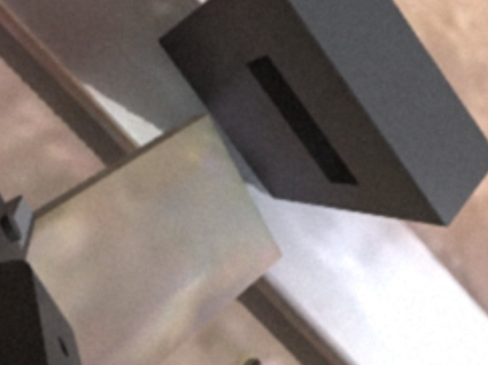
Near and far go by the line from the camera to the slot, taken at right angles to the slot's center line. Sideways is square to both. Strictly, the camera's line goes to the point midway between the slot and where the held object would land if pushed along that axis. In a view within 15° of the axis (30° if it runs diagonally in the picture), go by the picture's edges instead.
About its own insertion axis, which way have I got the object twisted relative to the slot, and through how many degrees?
Clockwise, through 3 degrees.

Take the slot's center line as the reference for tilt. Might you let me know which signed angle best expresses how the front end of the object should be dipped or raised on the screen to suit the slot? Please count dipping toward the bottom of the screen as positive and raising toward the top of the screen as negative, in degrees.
-6°

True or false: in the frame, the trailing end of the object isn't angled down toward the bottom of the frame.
True

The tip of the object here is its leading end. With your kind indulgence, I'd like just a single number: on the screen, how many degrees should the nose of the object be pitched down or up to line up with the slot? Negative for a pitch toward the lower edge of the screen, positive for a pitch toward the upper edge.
+6°

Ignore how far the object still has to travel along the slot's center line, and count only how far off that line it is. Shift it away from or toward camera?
Away

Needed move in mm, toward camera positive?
-7 mm

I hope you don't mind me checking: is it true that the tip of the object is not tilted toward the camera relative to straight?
Yes
